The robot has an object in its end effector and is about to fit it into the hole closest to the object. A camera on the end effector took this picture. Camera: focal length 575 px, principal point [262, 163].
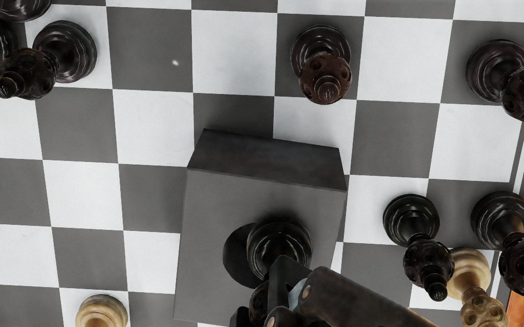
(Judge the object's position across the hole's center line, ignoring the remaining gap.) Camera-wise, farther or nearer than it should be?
Nearer

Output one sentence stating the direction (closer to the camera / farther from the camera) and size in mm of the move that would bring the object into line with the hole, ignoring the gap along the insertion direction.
Move it 8 mm farther from the camera.

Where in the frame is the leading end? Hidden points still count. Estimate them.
[280, 246]

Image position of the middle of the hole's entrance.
[261, 257]

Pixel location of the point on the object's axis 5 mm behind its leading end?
[279, 252]

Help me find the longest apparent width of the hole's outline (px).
79 px

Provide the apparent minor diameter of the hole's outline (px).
67 px

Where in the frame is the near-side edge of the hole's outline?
[263, 221]

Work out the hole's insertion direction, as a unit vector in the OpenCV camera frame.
[0.05, -0.38, 0.92]

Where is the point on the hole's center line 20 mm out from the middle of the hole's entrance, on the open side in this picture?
[259, 283]

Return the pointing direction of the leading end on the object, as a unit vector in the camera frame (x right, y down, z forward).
[0.06, -0.38, 0.92]

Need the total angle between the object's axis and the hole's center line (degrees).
0°
